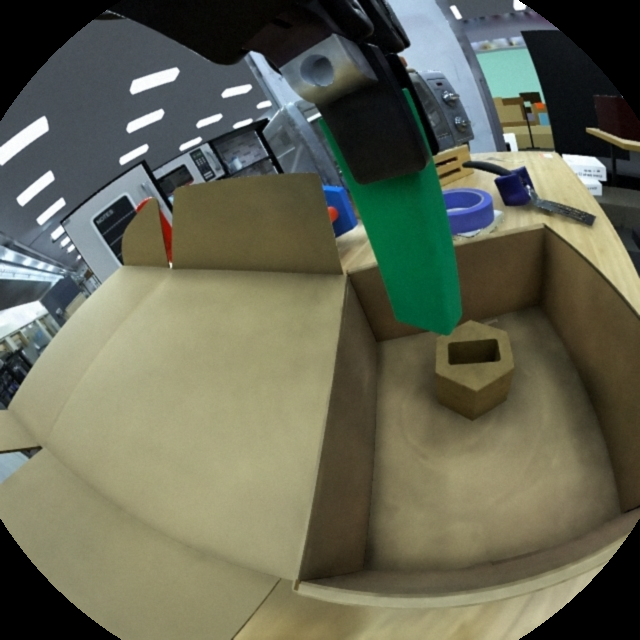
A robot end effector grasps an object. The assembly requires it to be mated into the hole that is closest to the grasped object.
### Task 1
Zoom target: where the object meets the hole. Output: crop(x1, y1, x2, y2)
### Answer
crop(260, 120, 600, 460)
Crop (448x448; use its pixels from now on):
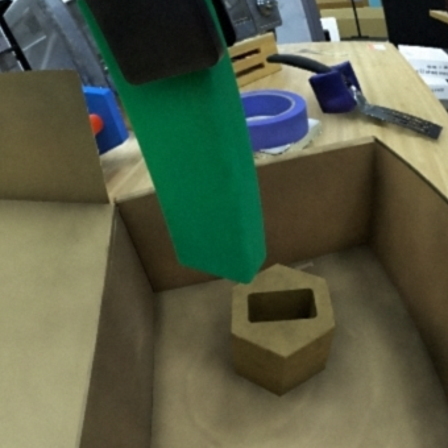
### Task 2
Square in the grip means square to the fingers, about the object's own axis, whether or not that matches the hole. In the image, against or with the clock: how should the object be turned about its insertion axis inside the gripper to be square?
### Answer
against the clock
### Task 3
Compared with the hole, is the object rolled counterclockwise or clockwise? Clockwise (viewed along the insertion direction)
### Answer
clockwise
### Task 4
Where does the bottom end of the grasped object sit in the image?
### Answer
[221, 259]
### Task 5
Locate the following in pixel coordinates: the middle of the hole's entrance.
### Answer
[281, 305]
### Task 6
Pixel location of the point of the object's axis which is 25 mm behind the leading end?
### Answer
[208, 198]
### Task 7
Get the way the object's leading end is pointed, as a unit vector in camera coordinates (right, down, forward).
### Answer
[0.40, 0.73, 0.56]
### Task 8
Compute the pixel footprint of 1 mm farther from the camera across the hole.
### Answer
1.9
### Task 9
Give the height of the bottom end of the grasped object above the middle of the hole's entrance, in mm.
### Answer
33.5
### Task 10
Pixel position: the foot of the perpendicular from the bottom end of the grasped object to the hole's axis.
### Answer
[280, 242]
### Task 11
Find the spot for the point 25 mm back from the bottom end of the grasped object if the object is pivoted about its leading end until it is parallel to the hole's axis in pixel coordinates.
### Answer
[208, 198]
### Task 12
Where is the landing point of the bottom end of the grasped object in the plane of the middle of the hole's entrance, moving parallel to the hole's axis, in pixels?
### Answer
[231, 319]
